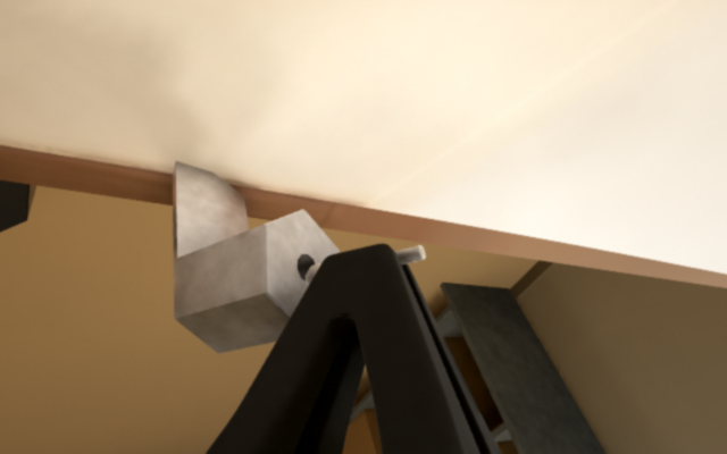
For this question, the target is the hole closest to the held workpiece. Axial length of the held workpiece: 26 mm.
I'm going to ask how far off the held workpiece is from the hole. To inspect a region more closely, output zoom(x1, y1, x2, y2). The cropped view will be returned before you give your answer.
zoom(240, 140, 450, 350)
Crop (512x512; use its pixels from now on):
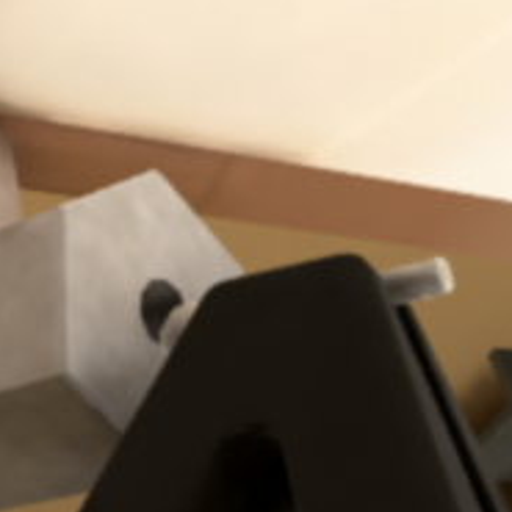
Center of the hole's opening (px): (164, 314)
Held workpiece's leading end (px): (171, 342)
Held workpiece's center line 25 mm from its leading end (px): (435, 279)
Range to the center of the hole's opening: 10.6 cm
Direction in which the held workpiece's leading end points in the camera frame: [-0.86, 0.24, 0.44]
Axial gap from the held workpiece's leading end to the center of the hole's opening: 3 mm
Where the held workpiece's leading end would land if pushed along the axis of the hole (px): (143, 350)
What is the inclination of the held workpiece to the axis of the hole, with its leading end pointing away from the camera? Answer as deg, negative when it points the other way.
-4
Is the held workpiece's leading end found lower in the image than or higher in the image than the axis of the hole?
Lower
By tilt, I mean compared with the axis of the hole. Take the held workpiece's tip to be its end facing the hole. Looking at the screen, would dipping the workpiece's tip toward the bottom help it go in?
Yes
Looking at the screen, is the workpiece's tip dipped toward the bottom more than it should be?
No
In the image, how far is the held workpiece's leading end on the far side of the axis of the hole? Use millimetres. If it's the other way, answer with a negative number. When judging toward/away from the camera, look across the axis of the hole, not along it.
-4
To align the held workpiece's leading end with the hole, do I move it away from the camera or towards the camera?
Away
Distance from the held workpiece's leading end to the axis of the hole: 5 mm
